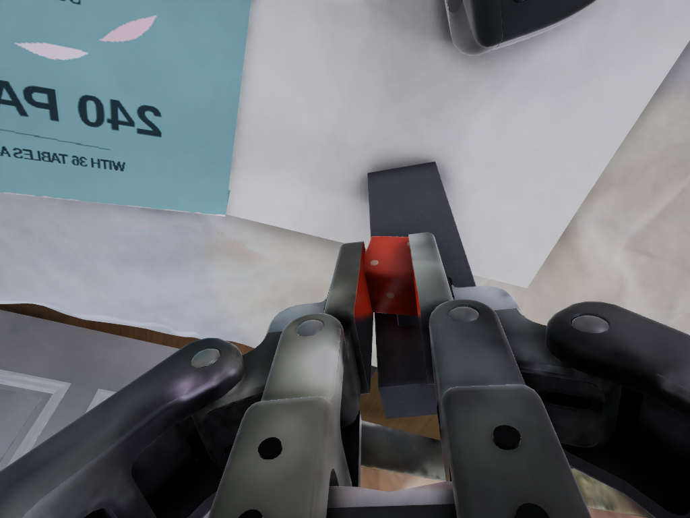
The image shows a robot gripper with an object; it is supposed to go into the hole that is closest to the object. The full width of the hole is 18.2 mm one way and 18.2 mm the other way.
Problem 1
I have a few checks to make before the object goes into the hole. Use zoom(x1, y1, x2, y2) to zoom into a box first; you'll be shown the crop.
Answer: zoom(310, 210, 490, 390)
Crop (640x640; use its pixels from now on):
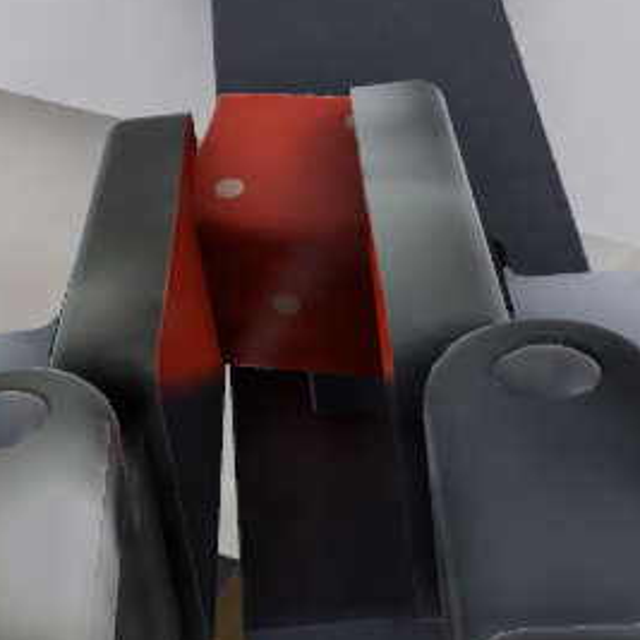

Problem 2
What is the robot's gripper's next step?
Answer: Twist the object 15° counterclockwise, as seen from its tail end. Shift the object 8 mm right. Then push it straight in.

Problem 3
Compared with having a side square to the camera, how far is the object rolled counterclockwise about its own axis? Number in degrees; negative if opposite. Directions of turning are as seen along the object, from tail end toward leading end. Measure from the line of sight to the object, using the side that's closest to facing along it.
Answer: -16

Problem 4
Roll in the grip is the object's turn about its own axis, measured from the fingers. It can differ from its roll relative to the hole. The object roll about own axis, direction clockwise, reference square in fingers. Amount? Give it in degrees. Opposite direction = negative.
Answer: 14
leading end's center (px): (315, 304)
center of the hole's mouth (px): (411, 323)
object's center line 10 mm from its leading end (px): (303, 214)
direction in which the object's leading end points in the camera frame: [0.17, 0.76, 0.63]
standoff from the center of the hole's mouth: 4 mm
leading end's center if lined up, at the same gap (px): (407, 287)
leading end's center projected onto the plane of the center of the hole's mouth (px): (321, 339)
